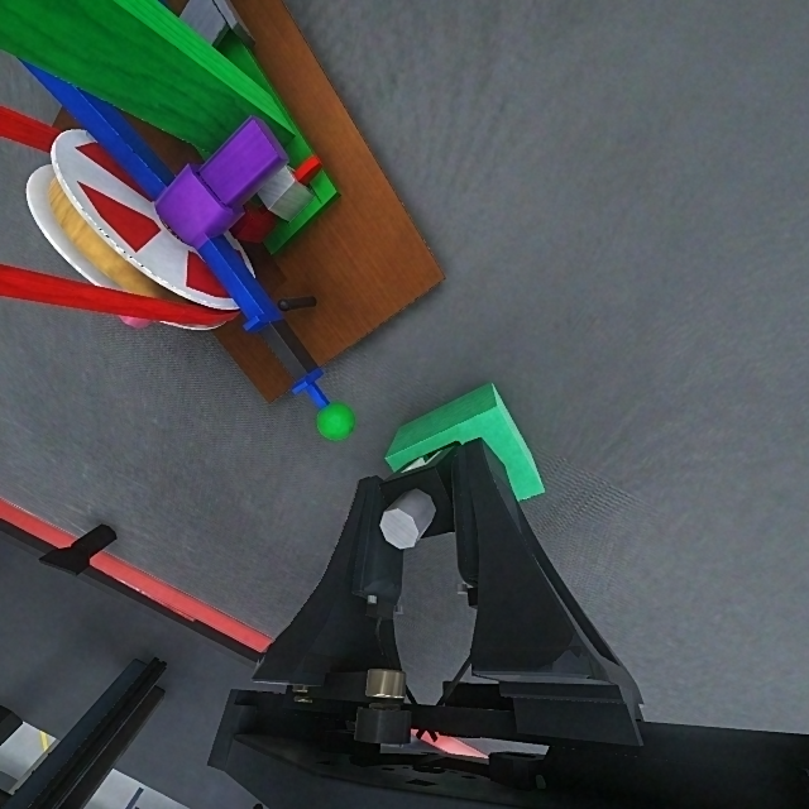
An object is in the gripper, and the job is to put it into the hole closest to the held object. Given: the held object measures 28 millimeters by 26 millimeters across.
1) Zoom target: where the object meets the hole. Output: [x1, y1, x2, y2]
[360, 430, 580, 650]
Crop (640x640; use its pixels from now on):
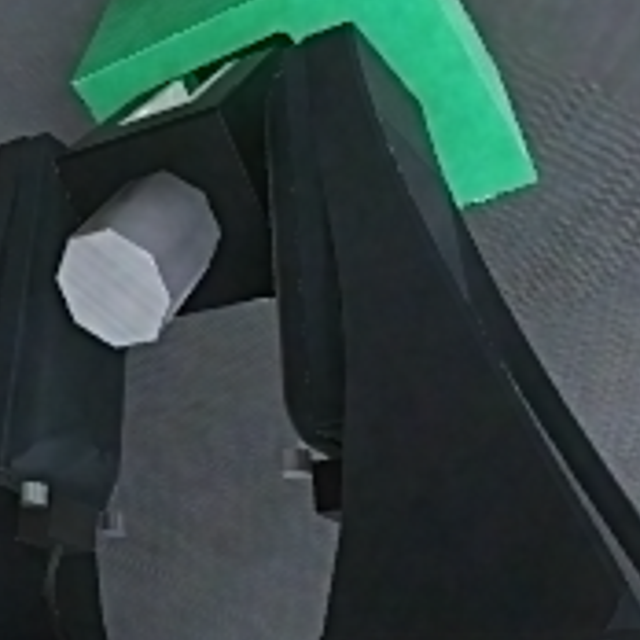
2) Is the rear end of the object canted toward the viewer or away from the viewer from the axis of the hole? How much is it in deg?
10° toward
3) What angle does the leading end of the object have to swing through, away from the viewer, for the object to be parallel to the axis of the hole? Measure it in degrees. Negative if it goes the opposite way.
-10
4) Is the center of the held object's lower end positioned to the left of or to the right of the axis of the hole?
Left
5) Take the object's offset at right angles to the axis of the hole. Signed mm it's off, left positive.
1.4 mm
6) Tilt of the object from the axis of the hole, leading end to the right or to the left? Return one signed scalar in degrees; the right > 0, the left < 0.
15
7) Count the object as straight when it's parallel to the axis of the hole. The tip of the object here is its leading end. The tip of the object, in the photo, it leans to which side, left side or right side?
right
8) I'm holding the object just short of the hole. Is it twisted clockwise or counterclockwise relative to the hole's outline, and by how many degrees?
Clockwise, 2 degrees.
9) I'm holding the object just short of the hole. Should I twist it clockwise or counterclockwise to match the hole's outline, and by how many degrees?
Counterclockwise, 2 degrees.
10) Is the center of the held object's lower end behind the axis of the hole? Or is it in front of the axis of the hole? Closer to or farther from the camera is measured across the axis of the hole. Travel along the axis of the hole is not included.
In front
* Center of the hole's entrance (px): (249, 123)
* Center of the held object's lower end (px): (238, 142)
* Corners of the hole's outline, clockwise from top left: (139, 93), (285, 28), (361, 153), (216, 209)
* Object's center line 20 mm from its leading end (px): (194, 193)
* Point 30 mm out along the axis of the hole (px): (235, 240)
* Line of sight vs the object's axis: 29°
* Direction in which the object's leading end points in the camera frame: [0.43, -0.15, 0.89]
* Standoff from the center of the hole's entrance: 9.4 mm
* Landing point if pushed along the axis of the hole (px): (242, 111)
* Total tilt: 18°
